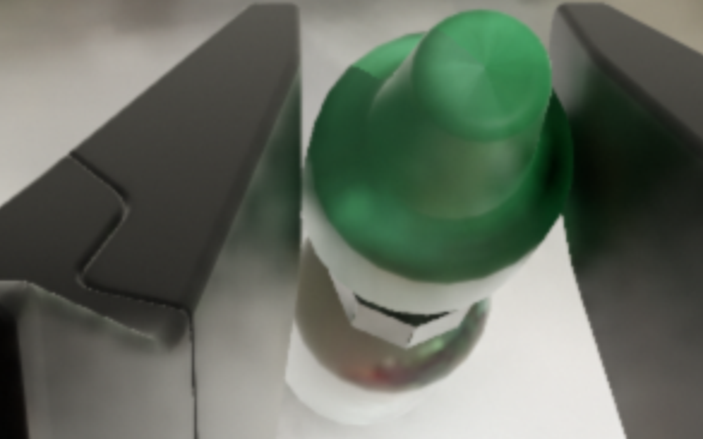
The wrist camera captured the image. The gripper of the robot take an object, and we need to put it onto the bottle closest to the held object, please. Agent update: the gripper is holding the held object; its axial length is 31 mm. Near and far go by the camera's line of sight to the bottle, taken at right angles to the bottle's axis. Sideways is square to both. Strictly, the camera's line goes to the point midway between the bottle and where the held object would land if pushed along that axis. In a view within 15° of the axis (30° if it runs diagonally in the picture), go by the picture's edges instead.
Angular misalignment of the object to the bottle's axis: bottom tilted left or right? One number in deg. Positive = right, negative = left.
1
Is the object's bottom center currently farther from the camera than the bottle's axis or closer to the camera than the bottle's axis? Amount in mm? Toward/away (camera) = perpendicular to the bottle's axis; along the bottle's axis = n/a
Closer, 3 mm
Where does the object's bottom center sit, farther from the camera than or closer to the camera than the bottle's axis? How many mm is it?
Closer, 3 mm
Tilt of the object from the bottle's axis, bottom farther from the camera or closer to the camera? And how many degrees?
Farther, 2°
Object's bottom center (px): [422, 194]
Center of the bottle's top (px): [412, 245]
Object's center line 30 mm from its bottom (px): [460, 64]
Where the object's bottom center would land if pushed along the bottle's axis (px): [396, 267]
